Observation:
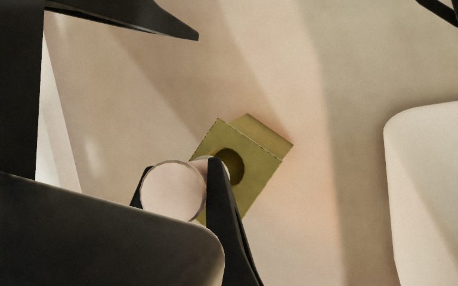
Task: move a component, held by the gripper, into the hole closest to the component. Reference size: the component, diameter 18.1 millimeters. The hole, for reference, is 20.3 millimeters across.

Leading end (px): (207, 178)
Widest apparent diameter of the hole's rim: 43 px
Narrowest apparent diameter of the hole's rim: 42 px
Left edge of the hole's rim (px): (201, 168)
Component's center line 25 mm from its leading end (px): (193, 184)
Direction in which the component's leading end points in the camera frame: [0.13, 0.01, 0.99]
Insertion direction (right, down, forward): [0.12, 0.02, 0.99]
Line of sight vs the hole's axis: 8.2°

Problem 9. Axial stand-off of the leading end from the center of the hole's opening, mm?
Can't tell exactly from nearly end-on: about 23 to 44 mm. A look from the side would help.
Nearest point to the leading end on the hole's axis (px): (212, 172)
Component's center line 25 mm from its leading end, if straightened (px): (194, 183)
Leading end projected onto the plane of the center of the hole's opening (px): (218, 174)

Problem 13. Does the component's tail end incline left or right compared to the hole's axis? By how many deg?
0.4° left

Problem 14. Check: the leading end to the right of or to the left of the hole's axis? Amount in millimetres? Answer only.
2 mm left

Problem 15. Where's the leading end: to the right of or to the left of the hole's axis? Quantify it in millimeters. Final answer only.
2 mm left

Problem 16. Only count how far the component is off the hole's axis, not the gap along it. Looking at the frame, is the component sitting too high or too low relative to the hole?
Too low

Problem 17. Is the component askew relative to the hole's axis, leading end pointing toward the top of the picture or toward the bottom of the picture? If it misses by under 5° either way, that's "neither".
neither
